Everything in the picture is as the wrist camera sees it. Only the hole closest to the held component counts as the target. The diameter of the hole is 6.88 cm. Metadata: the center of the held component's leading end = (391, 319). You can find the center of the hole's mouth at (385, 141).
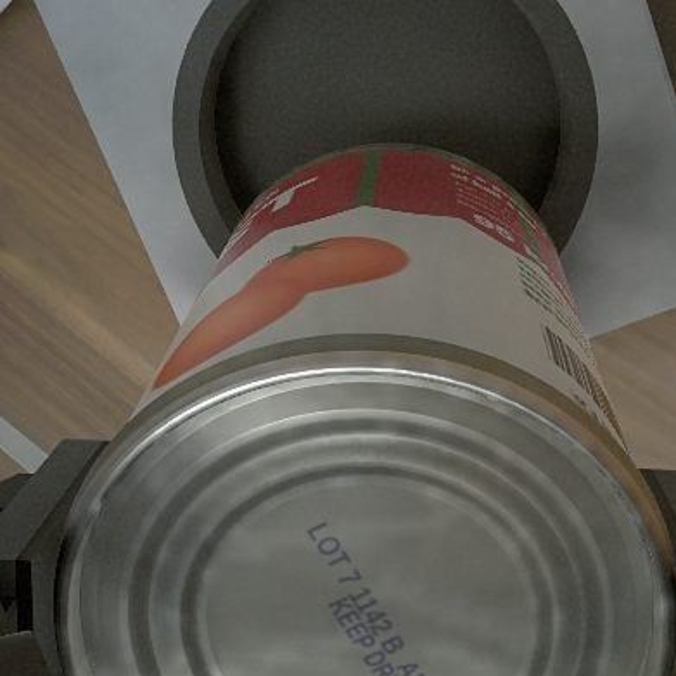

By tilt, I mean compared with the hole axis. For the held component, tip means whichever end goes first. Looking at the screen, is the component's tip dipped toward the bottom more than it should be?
No
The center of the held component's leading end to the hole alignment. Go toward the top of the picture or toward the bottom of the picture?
Up
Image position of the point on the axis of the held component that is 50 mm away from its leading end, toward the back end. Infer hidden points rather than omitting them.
(382, 436)
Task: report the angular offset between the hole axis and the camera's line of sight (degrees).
7°
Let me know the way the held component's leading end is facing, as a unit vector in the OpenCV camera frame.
[0.01, -0.36, 0.93]
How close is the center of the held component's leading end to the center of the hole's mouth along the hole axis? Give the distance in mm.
Unclear when looking along the axis: about 0 to 14 mm. A side view would help.
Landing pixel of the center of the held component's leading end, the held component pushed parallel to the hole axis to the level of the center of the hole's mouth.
(391, 312)
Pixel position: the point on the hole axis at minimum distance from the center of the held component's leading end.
(384, 144)
